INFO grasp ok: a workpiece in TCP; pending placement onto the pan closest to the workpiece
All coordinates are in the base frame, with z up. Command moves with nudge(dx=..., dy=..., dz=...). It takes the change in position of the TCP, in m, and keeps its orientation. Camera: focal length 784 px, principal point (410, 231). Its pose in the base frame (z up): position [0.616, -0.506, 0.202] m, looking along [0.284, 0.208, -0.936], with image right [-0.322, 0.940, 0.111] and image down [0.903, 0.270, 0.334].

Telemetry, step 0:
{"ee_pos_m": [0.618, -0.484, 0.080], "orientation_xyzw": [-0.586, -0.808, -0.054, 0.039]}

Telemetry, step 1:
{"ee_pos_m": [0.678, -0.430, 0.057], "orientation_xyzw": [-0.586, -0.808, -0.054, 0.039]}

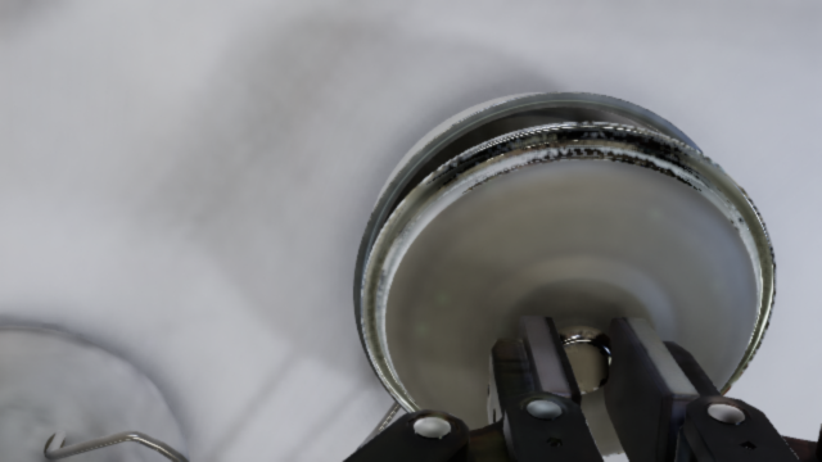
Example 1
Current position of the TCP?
[0.678, -0.430, 0.057]
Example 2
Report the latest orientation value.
[-0.586, -0.808, -0.054, 0.039]
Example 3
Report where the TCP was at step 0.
[0.618, -0.484, 0.080]
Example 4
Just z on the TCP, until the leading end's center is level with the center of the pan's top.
nudge(dx=0.000, dy=0.000, dz=-0.014)
